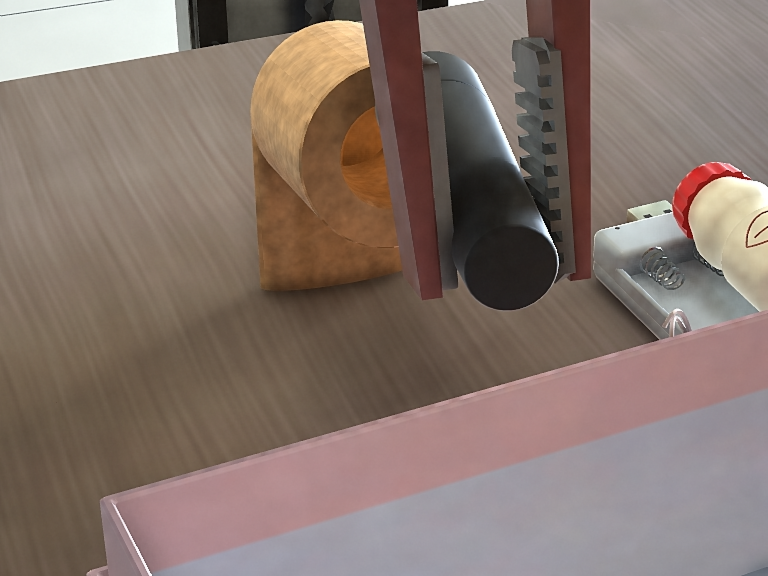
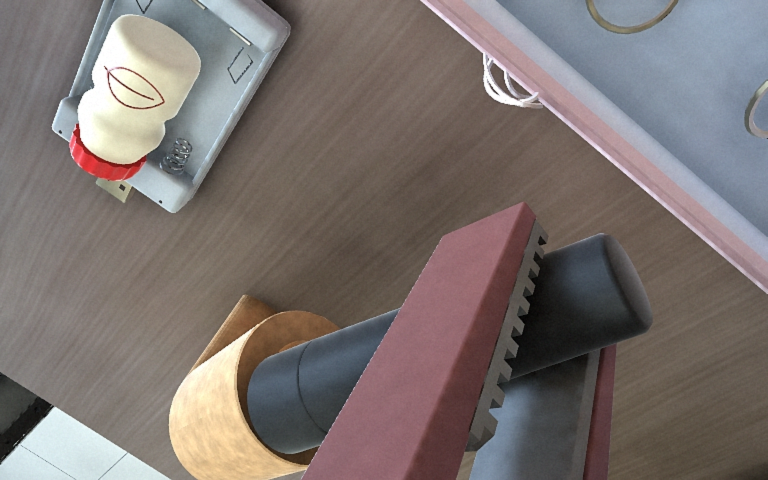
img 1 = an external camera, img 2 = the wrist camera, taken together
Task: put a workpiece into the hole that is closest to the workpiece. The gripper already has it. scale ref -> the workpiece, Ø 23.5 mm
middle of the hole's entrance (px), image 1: [393, 155]
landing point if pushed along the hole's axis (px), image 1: [416, 93]
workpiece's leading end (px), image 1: [429, 102]
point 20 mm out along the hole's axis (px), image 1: [421, 178]

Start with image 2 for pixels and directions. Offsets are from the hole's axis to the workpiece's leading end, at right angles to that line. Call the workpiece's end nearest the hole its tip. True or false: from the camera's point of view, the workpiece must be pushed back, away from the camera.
True

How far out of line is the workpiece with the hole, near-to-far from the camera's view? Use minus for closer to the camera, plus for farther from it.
-14.4 mm
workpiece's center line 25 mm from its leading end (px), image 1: [450, 145]
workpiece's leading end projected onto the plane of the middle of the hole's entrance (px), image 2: [267, 410]
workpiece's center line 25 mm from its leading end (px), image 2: [359, 376]
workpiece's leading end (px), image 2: [285, 402]
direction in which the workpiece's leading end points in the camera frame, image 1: [-0.15, -0.43, 0.89]
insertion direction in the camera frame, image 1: [-0.28, -0.31, 0.91]
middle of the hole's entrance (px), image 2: [308, 383]

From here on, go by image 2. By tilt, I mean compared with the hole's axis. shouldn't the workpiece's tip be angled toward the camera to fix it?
no

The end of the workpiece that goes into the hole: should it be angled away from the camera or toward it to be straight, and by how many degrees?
Away from the camera, 10.2°
